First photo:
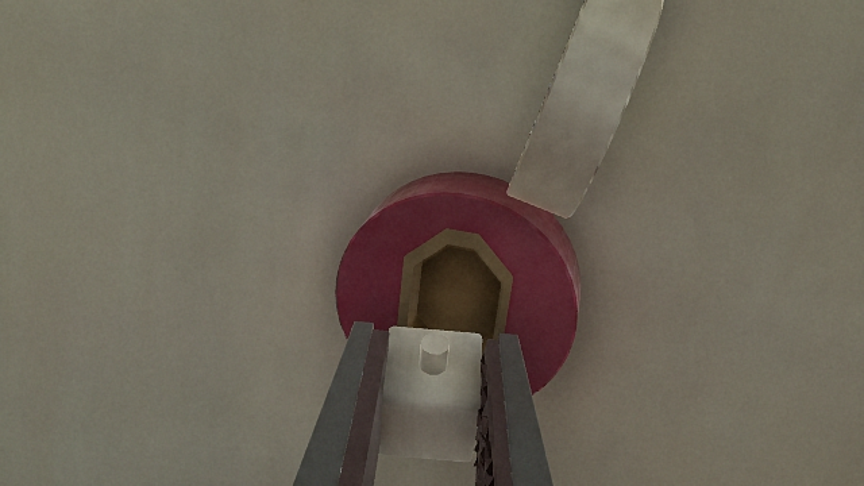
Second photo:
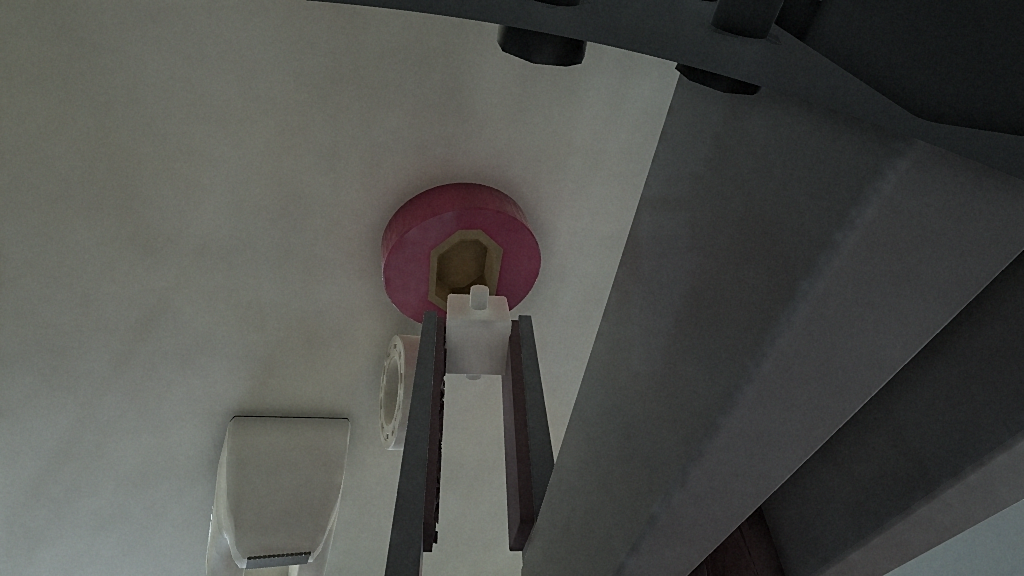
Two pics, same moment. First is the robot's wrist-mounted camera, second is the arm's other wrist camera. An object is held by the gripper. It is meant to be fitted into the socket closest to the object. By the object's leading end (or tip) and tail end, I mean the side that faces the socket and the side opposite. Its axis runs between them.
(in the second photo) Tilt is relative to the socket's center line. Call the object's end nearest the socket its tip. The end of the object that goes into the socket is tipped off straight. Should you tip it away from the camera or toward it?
toward
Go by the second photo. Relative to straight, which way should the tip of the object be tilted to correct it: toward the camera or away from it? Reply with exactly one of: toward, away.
toward
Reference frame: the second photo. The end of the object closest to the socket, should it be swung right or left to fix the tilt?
It should be swung left.
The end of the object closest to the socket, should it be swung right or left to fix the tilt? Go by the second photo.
It should be swung left.
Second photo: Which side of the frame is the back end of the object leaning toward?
Left
